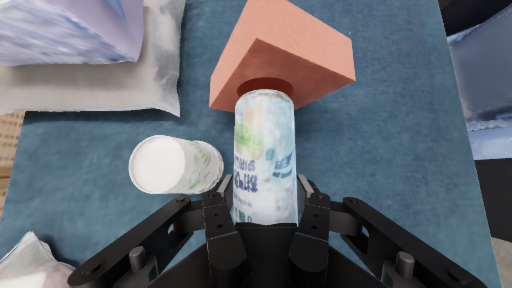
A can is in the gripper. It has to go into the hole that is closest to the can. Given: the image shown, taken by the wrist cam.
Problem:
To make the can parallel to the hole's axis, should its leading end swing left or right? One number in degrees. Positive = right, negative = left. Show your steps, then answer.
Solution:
Leading end at (264, 101)
50 mm back along its center line: (264, 152)
If it were straight, that would be at (264, 152)
The difference has a component of 0.1 px left
At about 1.1 px/mm, that's 0.1 / 1.1 = 0.1 mm
Its rear end leans asin(0.1 / 50) = 0° that way
=> 0

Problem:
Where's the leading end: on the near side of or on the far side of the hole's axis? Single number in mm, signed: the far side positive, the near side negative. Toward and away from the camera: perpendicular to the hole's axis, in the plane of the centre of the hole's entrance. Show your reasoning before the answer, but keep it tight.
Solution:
Leading end at (264, 101), hole at (265, 93)
Gap along the axis ≈ 12.6 mm
Pushed straight in, it lands at (264, 89)
Its miss has a component of 4.2 px to the near side
Scale that way ≈ 0.48 px/mm
Offset = 4.2 / 0.48 = 8.8 mm
=> -8.8

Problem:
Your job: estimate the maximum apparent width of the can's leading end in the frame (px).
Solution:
51 px

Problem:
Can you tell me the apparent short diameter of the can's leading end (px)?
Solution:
22 px

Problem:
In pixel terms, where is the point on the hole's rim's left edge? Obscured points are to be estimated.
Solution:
(237, 93)

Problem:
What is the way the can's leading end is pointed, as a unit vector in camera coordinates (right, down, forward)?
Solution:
[0.00, -0.99, 0.17]

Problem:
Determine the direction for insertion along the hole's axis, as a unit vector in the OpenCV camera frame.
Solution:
[0.00, -0.99, 0.17]

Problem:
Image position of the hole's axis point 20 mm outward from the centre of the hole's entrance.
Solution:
(265, 111)
